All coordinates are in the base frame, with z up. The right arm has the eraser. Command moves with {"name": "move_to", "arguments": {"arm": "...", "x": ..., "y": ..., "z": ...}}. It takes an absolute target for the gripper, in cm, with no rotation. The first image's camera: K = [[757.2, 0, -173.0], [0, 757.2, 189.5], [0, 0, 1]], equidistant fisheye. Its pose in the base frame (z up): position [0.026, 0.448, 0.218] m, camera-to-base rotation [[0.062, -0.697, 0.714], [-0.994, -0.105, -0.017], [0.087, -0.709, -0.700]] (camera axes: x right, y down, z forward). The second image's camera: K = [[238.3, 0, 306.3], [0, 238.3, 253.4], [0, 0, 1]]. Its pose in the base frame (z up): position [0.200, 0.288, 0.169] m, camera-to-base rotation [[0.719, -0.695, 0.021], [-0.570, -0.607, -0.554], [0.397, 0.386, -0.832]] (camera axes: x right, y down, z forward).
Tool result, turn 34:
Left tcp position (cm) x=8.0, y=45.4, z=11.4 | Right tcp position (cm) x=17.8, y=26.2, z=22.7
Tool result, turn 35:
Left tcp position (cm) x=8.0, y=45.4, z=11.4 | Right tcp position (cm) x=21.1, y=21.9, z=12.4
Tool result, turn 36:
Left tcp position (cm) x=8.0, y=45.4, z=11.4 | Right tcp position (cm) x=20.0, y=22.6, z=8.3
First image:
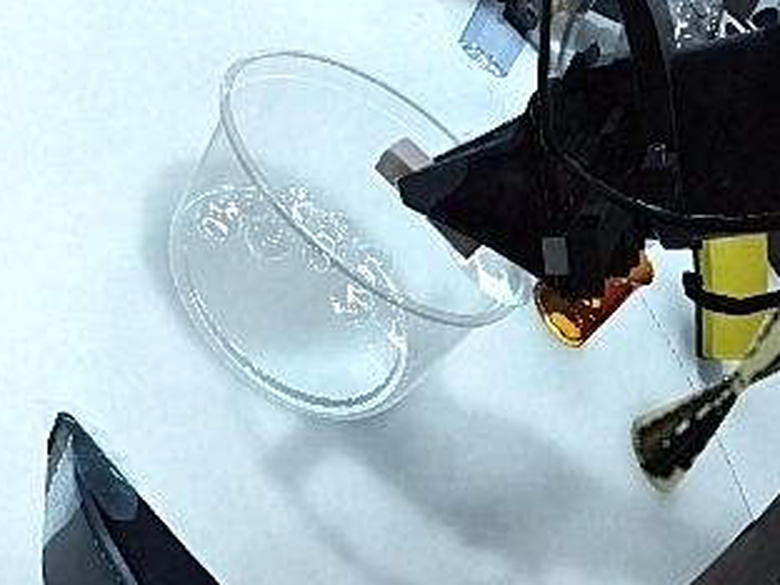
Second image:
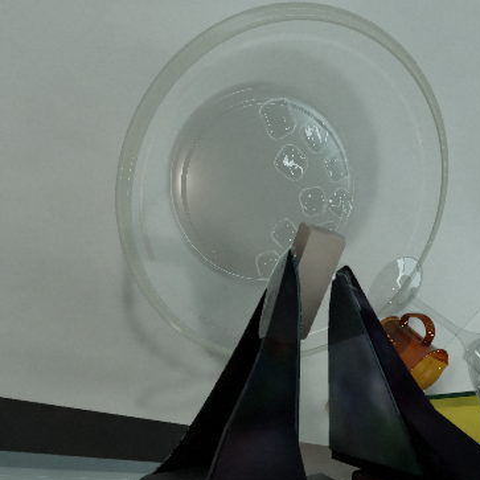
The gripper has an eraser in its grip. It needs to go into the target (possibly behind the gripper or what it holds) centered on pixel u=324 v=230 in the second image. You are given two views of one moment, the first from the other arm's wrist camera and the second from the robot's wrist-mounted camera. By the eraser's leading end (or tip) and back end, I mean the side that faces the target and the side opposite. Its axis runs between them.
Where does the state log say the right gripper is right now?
x=20.0, y=22.6, z=8.3
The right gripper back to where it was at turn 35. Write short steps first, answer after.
Now at x=20.0, y=22.6, z=8.3
Move by x=1.1, y=-0.7, z=4.1
x: 20.0 + 1.1 = 21.1
y: 22.6 - 0.7 = 21.9
z: 8.3 + 4.1 = 12.4
Final answer: {"name": "move_to", "arguments": {"arm": "right", "x": 21.1, "y": 21.9, "z": 12.4}}
